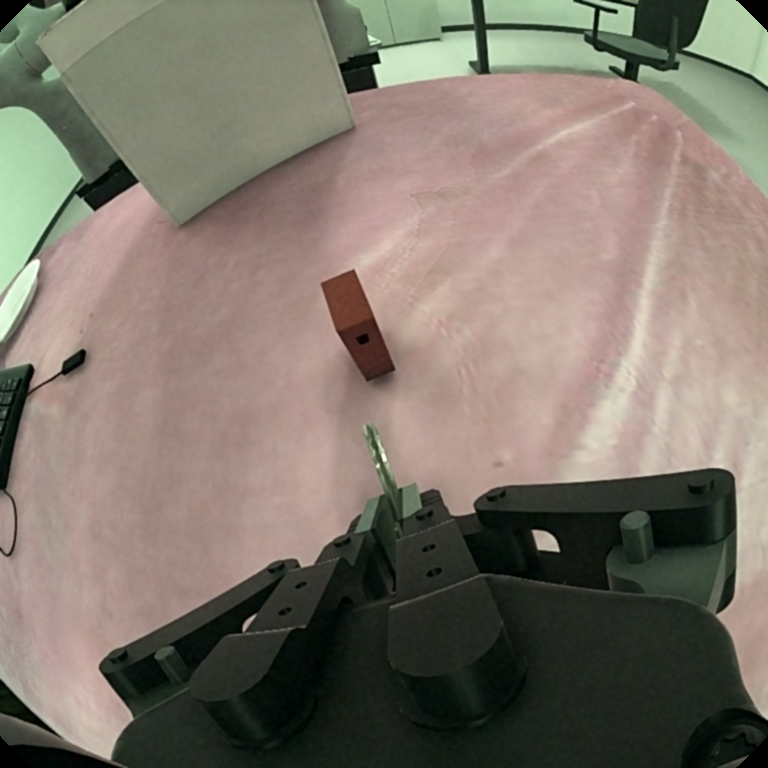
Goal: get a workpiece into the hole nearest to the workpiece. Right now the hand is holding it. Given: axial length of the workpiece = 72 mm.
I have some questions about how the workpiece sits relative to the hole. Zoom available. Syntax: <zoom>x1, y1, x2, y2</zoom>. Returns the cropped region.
<zoom>280, 260, 520, 500</zoom>
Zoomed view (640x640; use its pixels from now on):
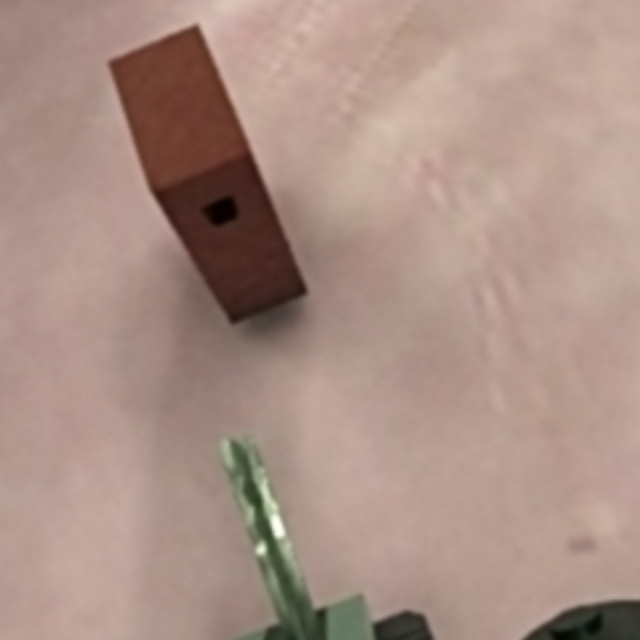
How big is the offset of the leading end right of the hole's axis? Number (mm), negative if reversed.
-9.7
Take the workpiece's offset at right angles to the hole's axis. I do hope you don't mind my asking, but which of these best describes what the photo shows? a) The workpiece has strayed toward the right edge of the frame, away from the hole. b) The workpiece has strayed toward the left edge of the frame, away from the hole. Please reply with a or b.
b
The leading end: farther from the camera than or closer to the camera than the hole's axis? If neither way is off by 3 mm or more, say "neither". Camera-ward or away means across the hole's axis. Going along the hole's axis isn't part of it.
Farther
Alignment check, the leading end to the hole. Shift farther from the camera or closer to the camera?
Closer
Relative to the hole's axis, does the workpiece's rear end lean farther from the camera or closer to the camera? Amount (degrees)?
5° farther
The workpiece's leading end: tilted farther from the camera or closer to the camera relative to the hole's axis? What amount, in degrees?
5° closer
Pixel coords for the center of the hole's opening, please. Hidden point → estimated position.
[221, 211]
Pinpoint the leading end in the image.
[236, 438]
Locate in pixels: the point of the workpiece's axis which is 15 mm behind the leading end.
[269, 532]
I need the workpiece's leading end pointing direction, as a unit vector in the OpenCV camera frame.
[-0.33, -0.87, 0.35]
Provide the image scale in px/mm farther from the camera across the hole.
3.4
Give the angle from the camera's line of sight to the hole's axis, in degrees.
57
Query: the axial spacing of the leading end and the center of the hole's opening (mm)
35.6
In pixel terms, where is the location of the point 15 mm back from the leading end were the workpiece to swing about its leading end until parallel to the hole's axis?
[268, 531]
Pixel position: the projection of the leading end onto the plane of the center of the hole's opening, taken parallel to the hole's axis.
[169, 244]
